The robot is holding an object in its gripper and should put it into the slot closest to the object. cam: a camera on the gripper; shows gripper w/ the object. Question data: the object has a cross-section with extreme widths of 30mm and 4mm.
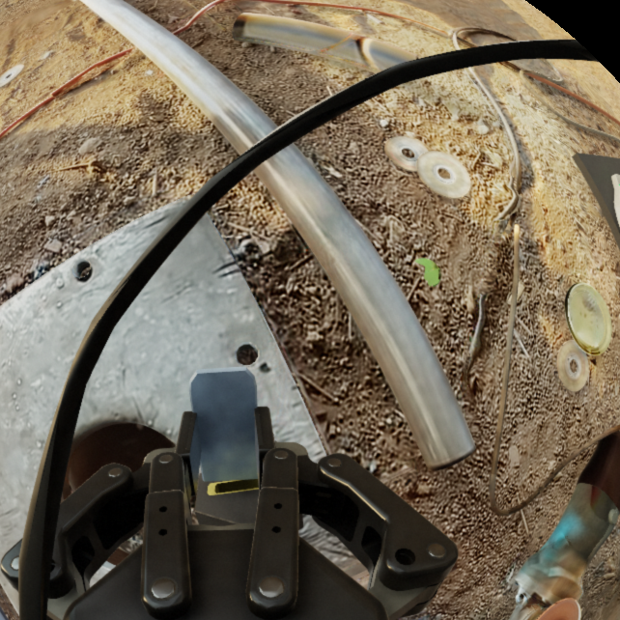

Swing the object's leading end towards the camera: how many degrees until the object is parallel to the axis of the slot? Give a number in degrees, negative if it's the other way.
6
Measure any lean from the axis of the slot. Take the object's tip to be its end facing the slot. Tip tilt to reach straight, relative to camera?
6° toward the camera.
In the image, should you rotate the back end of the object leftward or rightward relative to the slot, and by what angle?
Leftward, 6°
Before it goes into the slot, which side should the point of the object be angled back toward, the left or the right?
It should be angled back toward the right.
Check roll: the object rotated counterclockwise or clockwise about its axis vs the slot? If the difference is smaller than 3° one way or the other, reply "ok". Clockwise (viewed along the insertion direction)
ok
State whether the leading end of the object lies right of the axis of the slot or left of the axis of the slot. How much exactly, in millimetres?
Left, 7.3 mm
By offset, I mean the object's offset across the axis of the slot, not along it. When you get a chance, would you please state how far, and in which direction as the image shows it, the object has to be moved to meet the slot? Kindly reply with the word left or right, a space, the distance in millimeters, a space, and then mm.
right 7.3 mm
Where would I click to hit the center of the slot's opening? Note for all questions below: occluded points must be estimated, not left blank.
(246, 484)
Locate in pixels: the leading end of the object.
(230, 477)
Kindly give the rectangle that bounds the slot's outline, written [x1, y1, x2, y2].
[214, 475, 278, 493]
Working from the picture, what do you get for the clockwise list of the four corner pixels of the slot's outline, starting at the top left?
(215, 483), (277, 475), (278, 484), (214, 493)
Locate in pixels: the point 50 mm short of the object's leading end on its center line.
(223, 396)
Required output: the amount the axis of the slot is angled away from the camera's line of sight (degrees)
51°
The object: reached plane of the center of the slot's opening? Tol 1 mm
No
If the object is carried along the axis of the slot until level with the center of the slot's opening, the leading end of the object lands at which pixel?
(232, 485)
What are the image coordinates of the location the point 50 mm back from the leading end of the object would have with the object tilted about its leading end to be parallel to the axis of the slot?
(211, 393)
